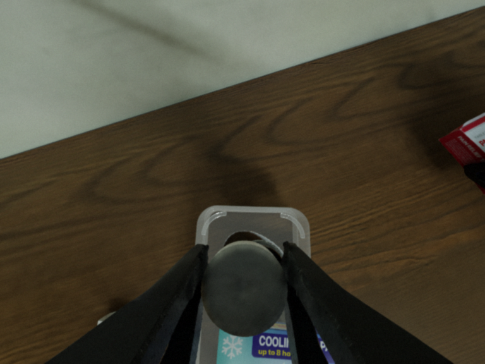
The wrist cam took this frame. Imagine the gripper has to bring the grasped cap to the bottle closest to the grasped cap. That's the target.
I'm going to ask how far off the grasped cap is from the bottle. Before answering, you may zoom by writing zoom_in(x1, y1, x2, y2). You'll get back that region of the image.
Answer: zoom_in(160, 180, 320, 340)
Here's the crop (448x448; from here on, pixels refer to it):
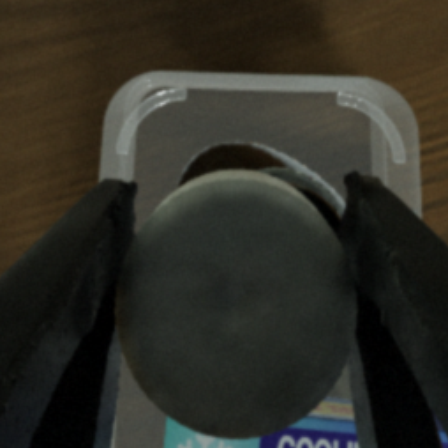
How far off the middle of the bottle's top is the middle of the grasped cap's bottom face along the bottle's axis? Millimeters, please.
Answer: Can't tell exactly from nearly end-on: about 13 to 26 mm. A look from the side would help.
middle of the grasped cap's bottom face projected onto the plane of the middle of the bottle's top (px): (237,255)
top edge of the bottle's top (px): (280,183)
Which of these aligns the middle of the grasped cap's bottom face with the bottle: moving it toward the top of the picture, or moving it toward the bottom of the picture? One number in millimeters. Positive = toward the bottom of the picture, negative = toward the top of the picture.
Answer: 0.3
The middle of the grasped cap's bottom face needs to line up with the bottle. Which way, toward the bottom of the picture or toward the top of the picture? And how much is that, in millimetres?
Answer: 0.3 mm down
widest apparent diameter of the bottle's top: 152 px
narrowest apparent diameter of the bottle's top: 141 px
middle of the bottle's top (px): (282,257)
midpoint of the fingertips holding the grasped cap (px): (235,209)
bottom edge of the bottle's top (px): (283,336)
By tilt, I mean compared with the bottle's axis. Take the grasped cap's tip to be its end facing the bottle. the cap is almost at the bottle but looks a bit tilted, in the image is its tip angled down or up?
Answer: its tip is angled up.
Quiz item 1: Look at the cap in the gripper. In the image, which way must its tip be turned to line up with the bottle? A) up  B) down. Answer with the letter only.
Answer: B
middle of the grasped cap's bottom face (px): (236,277)
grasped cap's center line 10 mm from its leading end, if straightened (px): (236,292)
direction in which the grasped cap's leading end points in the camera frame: [0.01, 0.19, 0.98]
